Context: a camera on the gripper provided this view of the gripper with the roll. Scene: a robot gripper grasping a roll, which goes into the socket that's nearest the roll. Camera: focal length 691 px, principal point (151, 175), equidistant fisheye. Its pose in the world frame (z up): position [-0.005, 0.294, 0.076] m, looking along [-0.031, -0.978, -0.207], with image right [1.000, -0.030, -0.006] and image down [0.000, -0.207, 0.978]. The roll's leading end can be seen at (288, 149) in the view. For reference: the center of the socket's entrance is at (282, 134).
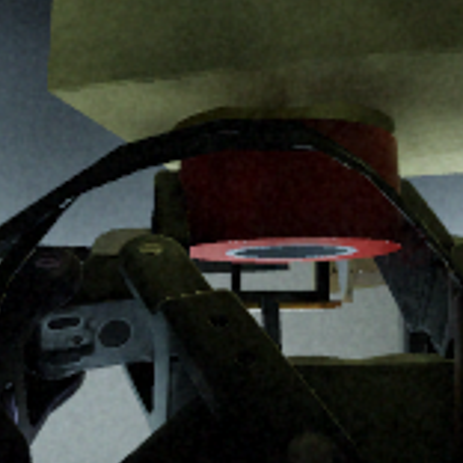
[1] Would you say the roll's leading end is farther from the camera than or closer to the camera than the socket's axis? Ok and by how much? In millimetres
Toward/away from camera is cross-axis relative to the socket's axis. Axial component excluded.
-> Unclear from this view: probably between 0.0 mm and 12.0 mm farther. A closer look or another angle would help.
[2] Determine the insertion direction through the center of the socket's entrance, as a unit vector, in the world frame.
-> [0.00, 0.00, -1.00]
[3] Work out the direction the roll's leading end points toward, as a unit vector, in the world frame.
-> [0.01, -0.01, -1.00]
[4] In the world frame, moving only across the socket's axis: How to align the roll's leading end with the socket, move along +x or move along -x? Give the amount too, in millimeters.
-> 1.7 mm -x
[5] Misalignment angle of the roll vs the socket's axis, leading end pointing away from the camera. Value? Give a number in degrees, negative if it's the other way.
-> 0.5
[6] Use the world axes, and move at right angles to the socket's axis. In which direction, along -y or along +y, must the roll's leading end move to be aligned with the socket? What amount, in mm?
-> Can't tell exactly from this view: probably between 2.0 mm -y and 8.0 mm +y. I'd look again from closer, or from another side.
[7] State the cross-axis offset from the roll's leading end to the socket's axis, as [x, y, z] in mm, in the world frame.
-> [-1.7, 2.7, 0.0]
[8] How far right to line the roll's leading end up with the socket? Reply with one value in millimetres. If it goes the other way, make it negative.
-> -1.2
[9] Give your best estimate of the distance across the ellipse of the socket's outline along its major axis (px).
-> 226
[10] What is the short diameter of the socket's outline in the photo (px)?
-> 61
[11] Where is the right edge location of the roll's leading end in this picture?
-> (396, 145)
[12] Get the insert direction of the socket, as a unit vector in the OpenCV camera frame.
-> [0.01, -0.98, 0.21]
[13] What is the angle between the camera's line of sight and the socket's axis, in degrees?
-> 74.9
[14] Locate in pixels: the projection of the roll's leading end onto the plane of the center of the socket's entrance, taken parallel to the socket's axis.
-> (288, 137)
